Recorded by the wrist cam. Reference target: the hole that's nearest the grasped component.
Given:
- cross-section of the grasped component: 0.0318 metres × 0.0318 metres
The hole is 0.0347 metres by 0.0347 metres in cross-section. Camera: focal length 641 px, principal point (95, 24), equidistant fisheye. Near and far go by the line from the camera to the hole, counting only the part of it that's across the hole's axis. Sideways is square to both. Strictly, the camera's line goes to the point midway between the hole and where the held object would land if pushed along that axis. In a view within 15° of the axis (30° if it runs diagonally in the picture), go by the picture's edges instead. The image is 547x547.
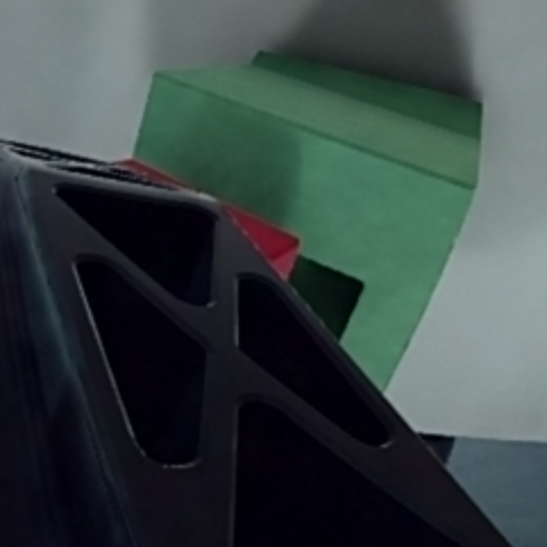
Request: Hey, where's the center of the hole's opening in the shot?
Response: (231, 329)

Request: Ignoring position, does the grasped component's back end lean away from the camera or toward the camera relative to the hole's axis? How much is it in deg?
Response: away, 1°

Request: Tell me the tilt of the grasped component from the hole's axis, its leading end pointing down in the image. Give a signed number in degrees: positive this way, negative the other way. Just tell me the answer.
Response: 5

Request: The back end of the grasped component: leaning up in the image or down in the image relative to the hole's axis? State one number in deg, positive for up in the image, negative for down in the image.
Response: 5

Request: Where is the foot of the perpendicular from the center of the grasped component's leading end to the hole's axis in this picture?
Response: (214, 345)

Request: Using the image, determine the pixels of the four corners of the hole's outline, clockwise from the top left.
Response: (173, 198), (366, 282), (285, 448), (121, 360)

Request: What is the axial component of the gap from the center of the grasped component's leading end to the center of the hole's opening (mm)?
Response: 7 mm

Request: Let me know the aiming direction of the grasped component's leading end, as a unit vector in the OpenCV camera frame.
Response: [0.63, 0.07, 0.77]

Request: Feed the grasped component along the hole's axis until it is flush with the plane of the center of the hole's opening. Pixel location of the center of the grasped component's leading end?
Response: (198, 272)

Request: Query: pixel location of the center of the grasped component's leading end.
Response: (179, 285)

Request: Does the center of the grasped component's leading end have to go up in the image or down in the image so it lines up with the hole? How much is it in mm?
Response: down, 11 mm

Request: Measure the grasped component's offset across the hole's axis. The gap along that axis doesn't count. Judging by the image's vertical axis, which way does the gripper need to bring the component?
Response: Down
